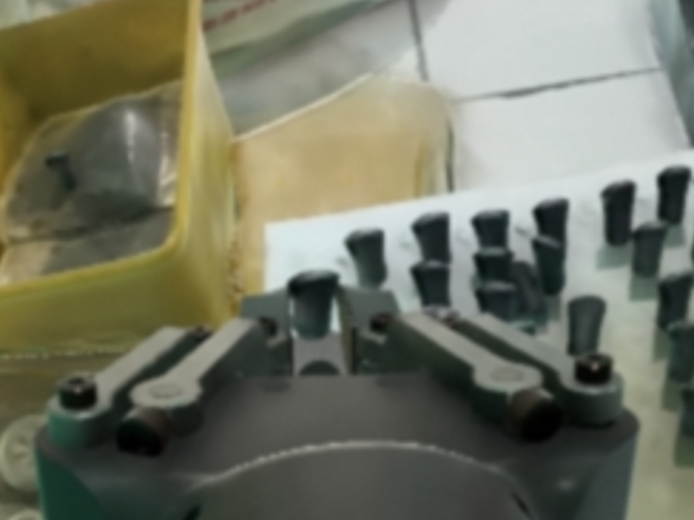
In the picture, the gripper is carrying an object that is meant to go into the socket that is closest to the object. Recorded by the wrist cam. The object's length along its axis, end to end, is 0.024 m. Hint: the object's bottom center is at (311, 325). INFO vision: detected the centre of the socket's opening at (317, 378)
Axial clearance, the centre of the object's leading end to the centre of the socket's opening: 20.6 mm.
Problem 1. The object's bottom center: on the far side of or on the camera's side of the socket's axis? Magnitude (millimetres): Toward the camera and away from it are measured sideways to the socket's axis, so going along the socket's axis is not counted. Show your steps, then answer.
Bottom at (311, 325), socket at (317, 378)
Gap along the axis ≈ 20.6 mm
Pushed straight in, it lands at (325, 359)
Its miss has a component of 15.1 px away from the camera
Scale that way ≈ 2.79 px/mm
Offset = 15.1 / 2.79 = 5.4 mm
Answer: far side, 5.4 mm
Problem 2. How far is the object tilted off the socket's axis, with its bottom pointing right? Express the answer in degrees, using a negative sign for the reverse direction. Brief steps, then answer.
Bottom at (311, 325)
20 mm back along its center line: (313, 285)
If it were straight, that would be at (297, 286)
The difference has a component of 15.4 px right
At about 3.74 px/mm, that's 15.4 / 3.74 = 4.1 mm
Its rear end leans asin(4.1 / 20) = 12° that way, so its bottom points left
Answer: -12
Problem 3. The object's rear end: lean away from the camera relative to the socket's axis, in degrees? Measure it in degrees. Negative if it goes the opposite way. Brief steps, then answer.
Bottom at (311, 325)
20 mm back along its center line: (313, 285)
If it were straight, that would be at (297, 286)
The difference has a component of 3.9 px towards the camera
At about 2.98 px/mm, that's 3.9 / 2.98 = 1.3 mm
Its rear end leans asin(1.3 / 20) = 4° that way, so its bottom points away from the camera
Answer: -4
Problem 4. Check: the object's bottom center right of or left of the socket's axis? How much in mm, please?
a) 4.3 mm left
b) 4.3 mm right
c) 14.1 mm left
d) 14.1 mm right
b
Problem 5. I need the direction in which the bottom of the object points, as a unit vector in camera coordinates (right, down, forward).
[0.00, 0.74, 0.68]
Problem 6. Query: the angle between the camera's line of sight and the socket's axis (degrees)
30°
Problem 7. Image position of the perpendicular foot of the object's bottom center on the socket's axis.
(303, 345)
